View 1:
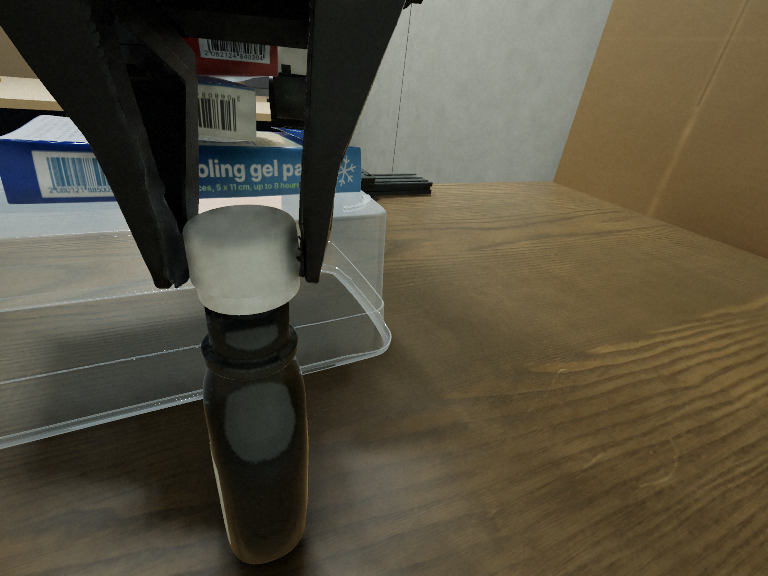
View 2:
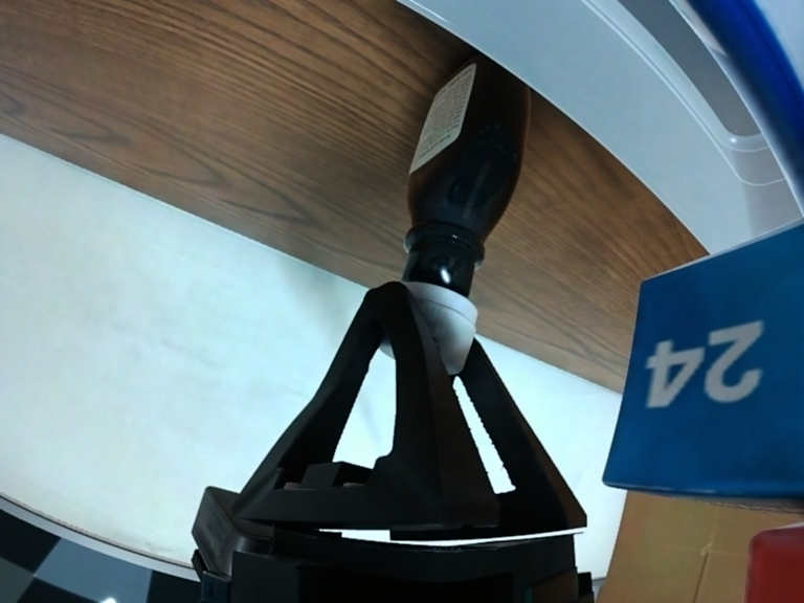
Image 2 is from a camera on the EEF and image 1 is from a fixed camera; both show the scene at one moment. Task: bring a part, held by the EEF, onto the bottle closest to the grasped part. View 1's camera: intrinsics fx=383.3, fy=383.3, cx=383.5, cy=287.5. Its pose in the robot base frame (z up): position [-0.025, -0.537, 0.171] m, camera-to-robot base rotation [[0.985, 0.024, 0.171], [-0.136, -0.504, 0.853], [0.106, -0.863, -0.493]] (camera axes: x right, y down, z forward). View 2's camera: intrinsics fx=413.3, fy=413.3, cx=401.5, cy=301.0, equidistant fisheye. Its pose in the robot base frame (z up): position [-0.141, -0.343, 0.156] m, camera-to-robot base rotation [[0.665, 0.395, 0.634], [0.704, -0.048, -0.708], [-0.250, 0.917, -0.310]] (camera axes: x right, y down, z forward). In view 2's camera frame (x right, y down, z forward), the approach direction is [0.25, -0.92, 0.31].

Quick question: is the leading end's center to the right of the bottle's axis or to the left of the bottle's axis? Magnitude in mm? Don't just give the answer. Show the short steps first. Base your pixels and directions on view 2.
Leading end at x=436, y=301, bottle at x=434, y=291
Gap along the axis ≈ 3.5 mm
Pushed straight on, it lands at x=438, y=292
Its miss has a component of 4.8 px to the right
Scale that way ≈ 2.92 px/mm
Offset = 4.8 / 2.92 = 1.6 mm
Final answer: 1.6 mm right

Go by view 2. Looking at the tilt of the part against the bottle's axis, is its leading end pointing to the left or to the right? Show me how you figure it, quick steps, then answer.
Leading end at x=436, y=301
10 mm back along its center line: x=428, y=328
If it were straight, that would be at x=429, y=329
The difference has a component of 1.9 px to the left
At about 3.02 px/mm, that's 1.9 / 3.02 = 0.6 mm
Its back end leans asin(0.6 / 10) = 3° that way, so its leading end points to the right
Final answer: Right

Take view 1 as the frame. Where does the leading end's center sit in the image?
x=251, y=287

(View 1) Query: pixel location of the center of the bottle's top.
x=247, y=300

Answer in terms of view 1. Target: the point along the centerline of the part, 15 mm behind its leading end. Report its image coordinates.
x=243, y=242

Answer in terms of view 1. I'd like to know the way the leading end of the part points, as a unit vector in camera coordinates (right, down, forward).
[-0.05, 0.85, 0.52]

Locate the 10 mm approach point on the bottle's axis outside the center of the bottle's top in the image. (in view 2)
x=427, y=318

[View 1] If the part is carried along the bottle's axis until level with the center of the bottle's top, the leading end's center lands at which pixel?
x=251, y=297

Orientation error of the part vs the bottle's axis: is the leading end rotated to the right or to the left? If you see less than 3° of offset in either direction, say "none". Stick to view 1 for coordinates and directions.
Right

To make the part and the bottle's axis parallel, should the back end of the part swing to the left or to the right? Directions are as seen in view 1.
Right
